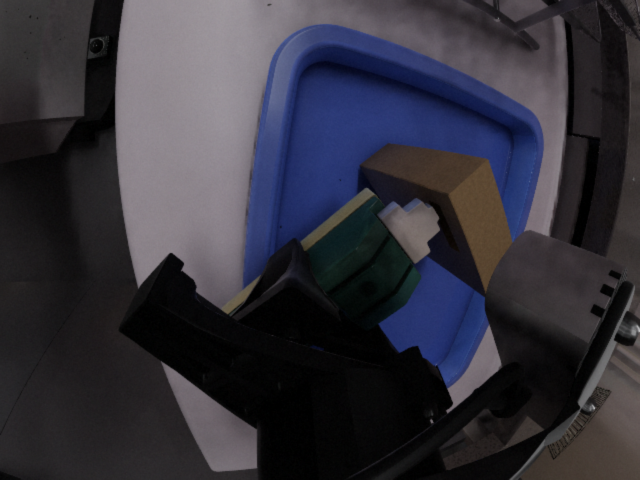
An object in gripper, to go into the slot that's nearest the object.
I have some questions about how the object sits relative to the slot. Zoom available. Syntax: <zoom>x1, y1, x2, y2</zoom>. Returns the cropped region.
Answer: <zoom>290, 100, 550, 360</zoom>
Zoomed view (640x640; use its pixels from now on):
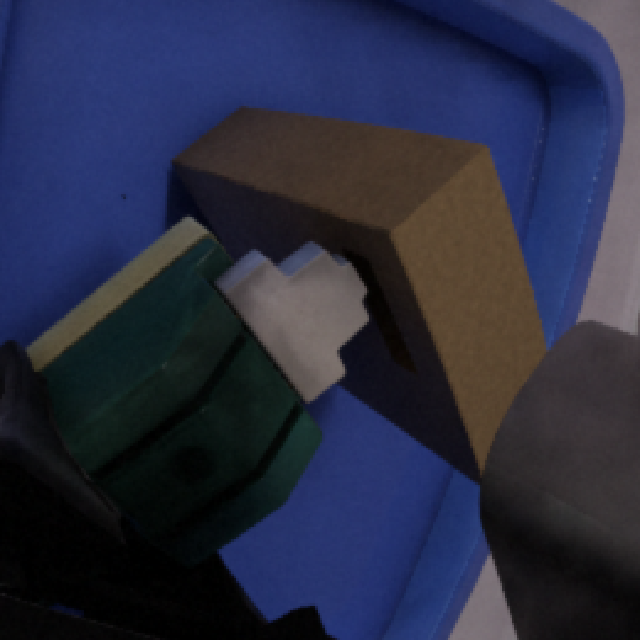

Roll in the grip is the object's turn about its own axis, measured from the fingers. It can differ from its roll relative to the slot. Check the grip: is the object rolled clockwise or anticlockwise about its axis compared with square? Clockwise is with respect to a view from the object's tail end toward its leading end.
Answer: anticlockwise

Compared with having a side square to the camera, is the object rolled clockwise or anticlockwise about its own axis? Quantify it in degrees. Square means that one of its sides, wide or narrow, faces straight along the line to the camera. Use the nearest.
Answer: 31° clockwise

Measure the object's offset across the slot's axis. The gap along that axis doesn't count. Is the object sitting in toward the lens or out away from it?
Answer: in

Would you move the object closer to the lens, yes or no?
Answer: No

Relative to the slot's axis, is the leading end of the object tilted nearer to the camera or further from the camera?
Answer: nearer

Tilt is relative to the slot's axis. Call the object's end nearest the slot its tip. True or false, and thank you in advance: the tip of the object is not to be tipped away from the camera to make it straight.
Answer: False

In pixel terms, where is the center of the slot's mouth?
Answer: (382, 314)

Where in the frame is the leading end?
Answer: (352, 271)

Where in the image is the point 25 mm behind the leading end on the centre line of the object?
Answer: (258, 348)

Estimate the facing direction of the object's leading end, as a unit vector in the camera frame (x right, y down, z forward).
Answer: [0.76, -0.62, -0.17]

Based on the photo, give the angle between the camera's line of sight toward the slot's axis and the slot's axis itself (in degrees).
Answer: 70

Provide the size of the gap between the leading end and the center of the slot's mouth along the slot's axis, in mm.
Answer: 2.8

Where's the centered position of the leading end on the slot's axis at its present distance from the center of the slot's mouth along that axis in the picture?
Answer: (373, 322)

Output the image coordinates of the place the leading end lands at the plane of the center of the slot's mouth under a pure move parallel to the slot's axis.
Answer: (361, 263)

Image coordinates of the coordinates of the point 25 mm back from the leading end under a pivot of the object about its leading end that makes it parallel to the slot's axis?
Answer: (261, 348)
